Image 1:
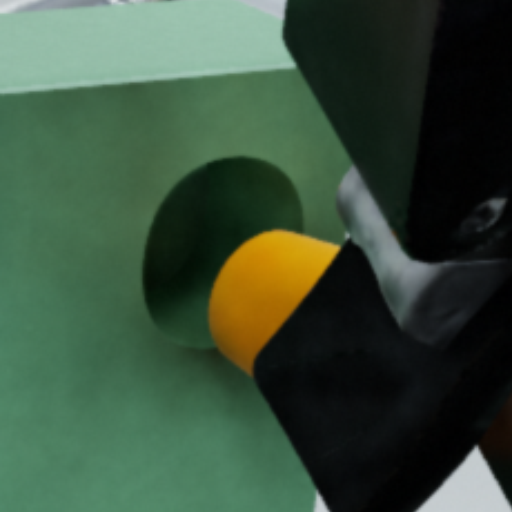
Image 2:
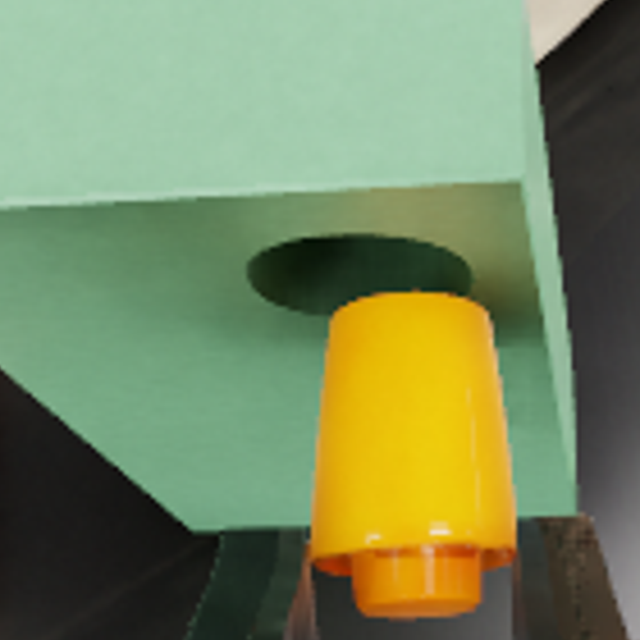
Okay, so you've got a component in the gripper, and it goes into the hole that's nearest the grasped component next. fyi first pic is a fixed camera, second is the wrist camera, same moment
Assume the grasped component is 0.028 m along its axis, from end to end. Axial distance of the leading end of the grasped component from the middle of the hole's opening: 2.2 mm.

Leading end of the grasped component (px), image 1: (262, 296)
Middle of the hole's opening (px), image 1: (223, 252)
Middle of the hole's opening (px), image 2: (360, 279)
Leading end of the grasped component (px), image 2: (410, 316)
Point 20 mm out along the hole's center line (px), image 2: (358, 490)
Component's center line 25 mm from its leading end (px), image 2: (415, 582)
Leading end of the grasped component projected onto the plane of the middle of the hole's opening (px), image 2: (410, 294)
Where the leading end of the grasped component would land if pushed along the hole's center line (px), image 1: (249, 290)
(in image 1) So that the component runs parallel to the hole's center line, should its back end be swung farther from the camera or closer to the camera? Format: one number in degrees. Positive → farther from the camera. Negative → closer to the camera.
-1
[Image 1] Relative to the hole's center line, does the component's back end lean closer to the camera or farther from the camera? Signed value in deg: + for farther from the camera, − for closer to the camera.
+1
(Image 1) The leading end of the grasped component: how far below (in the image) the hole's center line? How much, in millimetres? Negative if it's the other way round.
+2.4
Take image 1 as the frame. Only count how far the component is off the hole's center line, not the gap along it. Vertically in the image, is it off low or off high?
Low
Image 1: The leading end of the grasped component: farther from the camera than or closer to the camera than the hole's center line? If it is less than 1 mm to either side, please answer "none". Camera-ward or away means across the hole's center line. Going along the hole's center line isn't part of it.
Farther
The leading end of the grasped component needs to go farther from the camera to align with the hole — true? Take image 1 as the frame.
No
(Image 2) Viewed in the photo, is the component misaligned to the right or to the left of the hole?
Right
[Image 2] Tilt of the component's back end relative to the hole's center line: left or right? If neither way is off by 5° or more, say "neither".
neither
